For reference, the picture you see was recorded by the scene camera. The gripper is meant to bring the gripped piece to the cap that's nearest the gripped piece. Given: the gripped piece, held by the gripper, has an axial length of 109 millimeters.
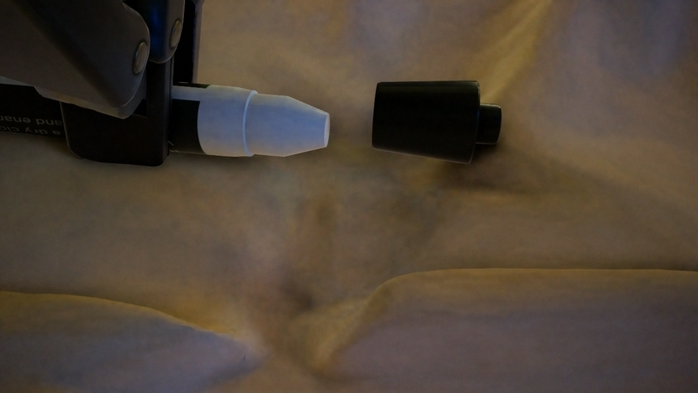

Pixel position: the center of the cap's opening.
[375, 115]

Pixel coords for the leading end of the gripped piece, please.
[327, 130]

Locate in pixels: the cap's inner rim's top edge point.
[377, 84]

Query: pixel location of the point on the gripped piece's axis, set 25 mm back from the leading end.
[225, 121]

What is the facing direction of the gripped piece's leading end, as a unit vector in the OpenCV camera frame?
[0.99, 0.10, -0.10]

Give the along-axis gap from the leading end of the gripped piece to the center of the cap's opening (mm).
11.0

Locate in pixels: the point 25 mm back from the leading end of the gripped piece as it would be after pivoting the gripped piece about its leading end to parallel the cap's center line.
[225, 122]

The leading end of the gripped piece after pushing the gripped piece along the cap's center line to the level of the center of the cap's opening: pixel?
[373, 133]

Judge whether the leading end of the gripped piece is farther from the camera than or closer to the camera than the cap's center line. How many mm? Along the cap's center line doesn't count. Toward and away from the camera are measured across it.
Hard to tell from this view: somewhere between 8.0 mm closer and 8.0 mm farther. I'd look again from closer, or from another side.

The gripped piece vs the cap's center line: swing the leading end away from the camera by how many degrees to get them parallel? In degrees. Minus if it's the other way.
0

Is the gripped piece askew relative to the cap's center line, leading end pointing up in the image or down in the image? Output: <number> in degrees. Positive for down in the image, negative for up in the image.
1

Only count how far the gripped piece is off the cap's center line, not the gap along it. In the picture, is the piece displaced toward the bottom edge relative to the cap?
Yes

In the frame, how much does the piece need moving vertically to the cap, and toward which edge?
4.2 mm, toward the top edge

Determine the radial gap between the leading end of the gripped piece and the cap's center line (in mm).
4.9
